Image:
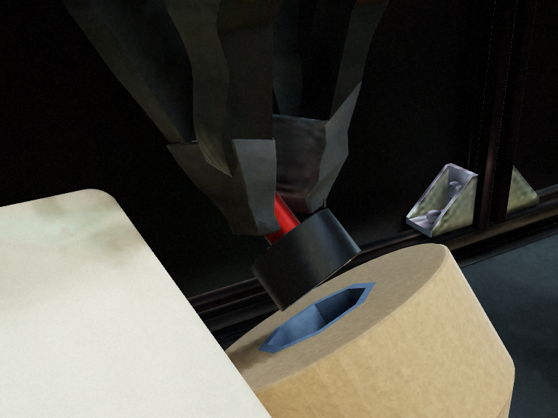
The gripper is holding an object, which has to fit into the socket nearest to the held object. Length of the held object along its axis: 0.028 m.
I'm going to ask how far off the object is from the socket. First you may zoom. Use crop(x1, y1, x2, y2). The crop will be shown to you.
crop(230, 80, 520, 370)
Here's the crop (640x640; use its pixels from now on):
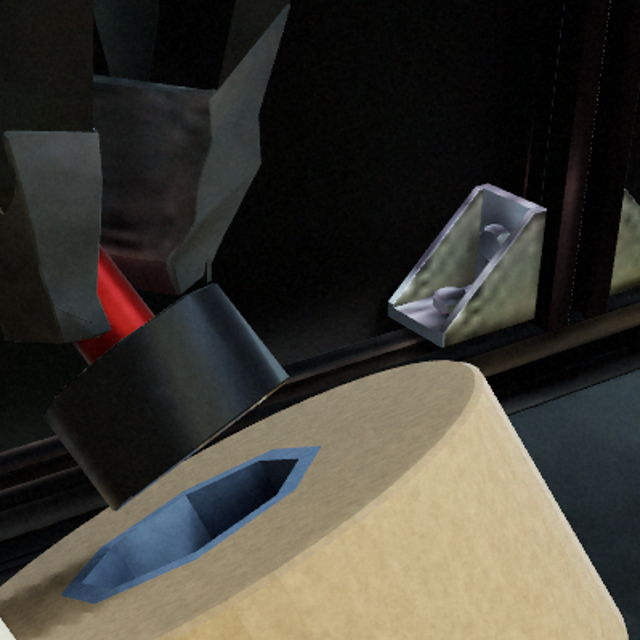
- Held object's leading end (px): [202, 446]
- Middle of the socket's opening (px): [190, 520]
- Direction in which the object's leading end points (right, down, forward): [0.60, 0.79, -0.14]
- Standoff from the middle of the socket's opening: 8 mm
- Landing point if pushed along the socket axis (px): [236, 504]
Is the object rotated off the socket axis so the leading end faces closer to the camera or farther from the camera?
Closer
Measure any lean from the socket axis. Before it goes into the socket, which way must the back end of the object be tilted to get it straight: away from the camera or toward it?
The back end must be tilted 10° toward the camera.
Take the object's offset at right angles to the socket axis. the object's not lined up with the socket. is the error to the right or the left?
to the right
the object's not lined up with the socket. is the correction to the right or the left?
to the left
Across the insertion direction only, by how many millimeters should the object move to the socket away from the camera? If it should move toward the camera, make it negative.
+5 mm
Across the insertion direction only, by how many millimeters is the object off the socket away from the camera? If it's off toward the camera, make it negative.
-5 mm
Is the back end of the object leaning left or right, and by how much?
Left, 7°
